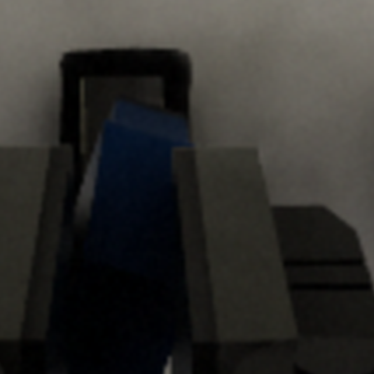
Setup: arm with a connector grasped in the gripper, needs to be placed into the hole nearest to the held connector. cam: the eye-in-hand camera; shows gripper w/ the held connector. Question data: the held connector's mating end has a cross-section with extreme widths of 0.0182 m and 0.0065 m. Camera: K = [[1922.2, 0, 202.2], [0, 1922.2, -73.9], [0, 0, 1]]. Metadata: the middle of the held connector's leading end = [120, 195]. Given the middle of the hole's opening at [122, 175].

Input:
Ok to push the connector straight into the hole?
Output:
Not yet. Turn the connector 18 deg counterclockwise, as seen from its tail end. Then push it straight in.
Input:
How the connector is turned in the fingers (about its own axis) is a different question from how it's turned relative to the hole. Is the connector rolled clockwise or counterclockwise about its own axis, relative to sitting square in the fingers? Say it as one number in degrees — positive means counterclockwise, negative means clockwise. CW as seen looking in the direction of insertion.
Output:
-18
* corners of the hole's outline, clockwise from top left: [79, 75], [163, 75], [164, 272], [83, 273]
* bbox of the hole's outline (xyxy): [79, 75, 164, 273]
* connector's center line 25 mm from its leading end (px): [119, 326]
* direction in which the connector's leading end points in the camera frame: [-0.04, -0.27, 0.96]
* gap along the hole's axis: 6 mm
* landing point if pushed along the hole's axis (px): [120, 170]
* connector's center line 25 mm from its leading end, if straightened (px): [116, 317]
